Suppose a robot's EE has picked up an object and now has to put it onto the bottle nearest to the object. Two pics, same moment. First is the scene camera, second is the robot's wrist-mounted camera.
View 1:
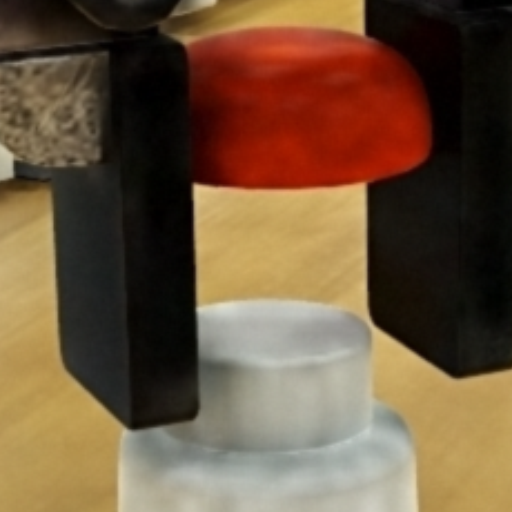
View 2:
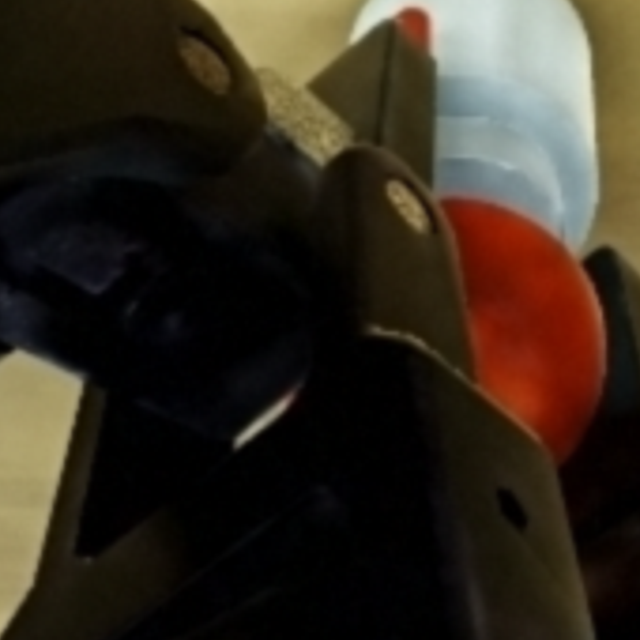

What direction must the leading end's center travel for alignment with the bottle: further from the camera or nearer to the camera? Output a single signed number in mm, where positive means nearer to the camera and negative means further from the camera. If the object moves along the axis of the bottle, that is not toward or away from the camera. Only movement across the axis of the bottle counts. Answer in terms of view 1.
1.0
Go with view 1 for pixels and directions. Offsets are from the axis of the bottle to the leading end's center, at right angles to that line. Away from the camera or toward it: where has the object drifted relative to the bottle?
Away from it
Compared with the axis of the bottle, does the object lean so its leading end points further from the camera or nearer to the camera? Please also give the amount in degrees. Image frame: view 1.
1° further
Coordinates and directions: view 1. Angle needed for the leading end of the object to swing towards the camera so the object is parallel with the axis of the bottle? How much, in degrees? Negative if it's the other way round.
1
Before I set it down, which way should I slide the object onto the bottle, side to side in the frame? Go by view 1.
Left
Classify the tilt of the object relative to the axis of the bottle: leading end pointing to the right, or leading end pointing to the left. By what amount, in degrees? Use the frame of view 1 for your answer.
1° right
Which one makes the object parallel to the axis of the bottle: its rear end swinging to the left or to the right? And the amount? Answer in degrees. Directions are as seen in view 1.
1° right
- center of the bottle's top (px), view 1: (265, 327)
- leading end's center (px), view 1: (283, 154)
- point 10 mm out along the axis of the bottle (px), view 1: (264, 233)
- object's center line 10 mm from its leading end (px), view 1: (281, 56)
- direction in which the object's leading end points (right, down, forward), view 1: [0.02, 0.94, 0.33]
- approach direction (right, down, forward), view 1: [0.01, 0.95, 0.31]
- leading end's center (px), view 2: (442, 335)
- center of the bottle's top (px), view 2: (462, 249)
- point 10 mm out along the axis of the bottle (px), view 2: (460, 302)
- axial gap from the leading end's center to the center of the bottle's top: 17.9 mm
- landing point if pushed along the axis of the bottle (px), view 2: (448, 235)
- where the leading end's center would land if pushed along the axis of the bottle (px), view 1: (285, 324)
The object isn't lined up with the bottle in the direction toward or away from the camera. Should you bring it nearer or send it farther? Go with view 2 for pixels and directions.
Farther
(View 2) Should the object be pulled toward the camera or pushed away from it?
pushed
